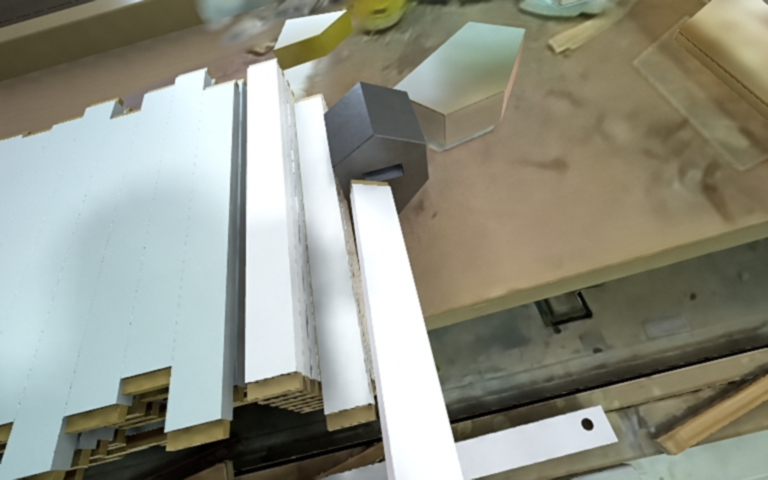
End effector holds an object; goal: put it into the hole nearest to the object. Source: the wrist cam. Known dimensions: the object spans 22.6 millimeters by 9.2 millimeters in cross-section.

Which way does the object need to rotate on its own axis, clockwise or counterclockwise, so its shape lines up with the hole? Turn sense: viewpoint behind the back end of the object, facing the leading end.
counterclockwise
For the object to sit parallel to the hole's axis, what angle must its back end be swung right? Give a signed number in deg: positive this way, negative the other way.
1
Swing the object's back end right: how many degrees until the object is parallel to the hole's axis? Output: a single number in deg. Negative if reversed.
1
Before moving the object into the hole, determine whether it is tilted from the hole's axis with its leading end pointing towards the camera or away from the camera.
away
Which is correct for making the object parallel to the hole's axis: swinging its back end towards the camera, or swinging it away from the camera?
away
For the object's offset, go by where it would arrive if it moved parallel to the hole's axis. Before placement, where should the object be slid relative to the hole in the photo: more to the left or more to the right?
It should be slid more to the right.
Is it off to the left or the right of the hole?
left
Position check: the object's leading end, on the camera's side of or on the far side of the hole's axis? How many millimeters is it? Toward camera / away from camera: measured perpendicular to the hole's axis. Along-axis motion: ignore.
far side, 1 mm
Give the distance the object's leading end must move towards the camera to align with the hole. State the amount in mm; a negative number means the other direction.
1
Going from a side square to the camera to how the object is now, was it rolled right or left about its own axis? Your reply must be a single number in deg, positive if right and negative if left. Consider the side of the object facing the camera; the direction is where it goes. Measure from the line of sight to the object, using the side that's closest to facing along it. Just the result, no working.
19
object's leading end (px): (368, 183)
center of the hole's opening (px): (383, 174)
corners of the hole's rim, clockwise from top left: (362, 173), (401, 163), (404, 175), (365, 185)
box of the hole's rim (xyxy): [362, 163, 404, 185]
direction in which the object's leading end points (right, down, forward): [-0.15, -0.74, 0.65]
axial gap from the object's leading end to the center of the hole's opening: 3 mm
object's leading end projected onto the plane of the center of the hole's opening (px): (367, 179)
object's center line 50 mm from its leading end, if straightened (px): (385, 254)
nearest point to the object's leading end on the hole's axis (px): (384, 178)
